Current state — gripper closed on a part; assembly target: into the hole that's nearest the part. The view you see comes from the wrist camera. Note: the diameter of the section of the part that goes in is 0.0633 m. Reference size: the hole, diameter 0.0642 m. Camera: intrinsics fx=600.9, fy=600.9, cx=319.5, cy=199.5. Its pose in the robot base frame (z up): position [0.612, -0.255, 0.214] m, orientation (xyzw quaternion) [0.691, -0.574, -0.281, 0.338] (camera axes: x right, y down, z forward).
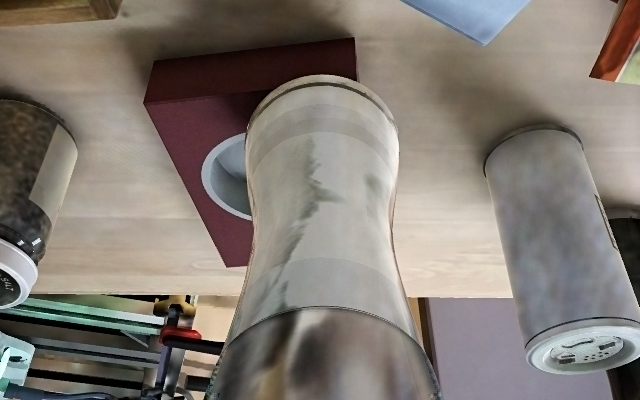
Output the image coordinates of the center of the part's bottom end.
(322, 149)
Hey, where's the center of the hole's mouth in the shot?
(276, 181)
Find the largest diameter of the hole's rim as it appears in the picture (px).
133 px
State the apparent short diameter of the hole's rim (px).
84 px
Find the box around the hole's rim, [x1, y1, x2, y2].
[209, 135, 341, 219]
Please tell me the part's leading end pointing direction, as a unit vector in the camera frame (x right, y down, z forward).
[0.00, -0.48, 0.87]
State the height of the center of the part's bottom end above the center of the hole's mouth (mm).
19 mm
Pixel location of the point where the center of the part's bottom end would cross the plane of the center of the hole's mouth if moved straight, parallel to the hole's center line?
(322, 117)
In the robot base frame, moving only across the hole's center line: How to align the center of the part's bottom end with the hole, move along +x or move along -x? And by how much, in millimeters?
-x, 46 mm
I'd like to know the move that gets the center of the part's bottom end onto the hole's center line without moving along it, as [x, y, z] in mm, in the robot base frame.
[-46.4, 13.9, 0.0]
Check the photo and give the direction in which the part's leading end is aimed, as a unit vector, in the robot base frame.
[-0.39, -0.07, -0.92]
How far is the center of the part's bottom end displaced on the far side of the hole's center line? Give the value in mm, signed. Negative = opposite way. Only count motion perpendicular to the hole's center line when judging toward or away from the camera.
-44
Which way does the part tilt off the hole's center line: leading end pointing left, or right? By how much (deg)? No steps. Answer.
Right, 1.1°
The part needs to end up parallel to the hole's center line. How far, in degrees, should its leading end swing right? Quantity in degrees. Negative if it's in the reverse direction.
-1.1
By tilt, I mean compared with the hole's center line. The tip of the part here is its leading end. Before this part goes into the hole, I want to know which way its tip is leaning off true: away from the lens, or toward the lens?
Away from the lens
